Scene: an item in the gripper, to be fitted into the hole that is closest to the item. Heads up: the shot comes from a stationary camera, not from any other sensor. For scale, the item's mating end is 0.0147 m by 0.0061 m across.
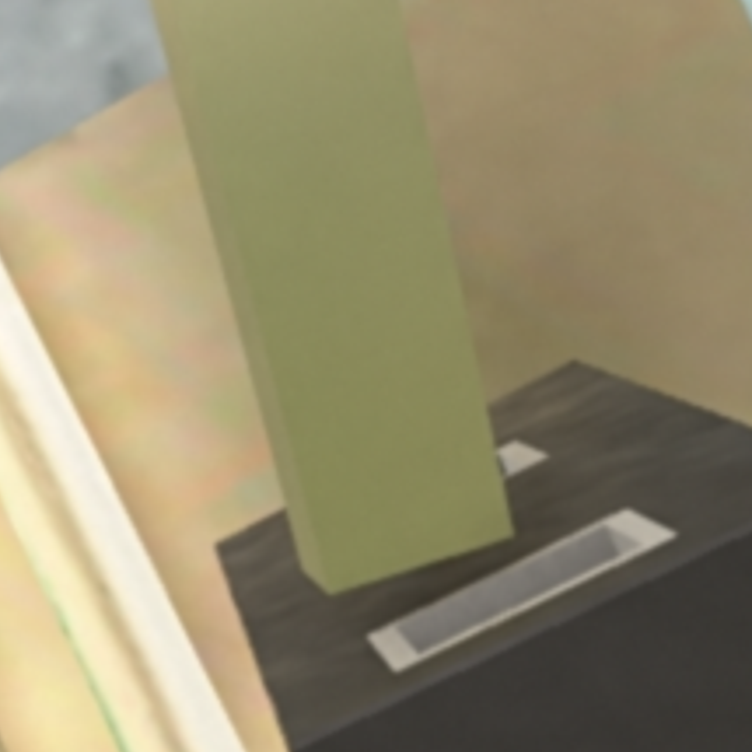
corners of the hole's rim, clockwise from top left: [394, 627], [609, 522], [644, 545], [414, 657]
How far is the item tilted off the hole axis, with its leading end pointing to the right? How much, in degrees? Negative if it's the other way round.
-12
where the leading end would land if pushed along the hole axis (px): [434, 611]
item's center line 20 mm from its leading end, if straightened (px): [289, 328]
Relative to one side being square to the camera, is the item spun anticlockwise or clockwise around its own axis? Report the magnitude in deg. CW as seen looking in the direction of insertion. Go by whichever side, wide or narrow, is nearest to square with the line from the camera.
15 deg anticlockwise
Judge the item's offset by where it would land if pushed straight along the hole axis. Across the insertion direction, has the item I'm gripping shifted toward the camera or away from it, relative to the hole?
It has shifted away from the camera.
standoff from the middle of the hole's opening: 4.8 mm
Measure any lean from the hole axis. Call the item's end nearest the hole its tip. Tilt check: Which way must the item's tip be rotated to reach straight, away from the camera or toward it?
The tip must be rotated 12° toward the camera.
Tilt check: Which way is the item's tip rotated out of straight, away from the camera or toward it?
The tip is rotated 12° away from the camera.
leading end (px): [407, 558]
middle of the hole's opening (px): [513, 588]
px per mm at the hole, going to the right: 14.0
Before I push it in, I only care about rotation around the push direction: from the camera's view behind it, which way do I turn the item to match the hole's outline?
Clockwise
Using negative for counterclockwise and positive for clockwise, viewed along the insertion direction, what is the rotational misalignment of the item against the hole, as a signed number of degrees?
-7°
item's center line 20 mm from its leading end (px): [349, 318]
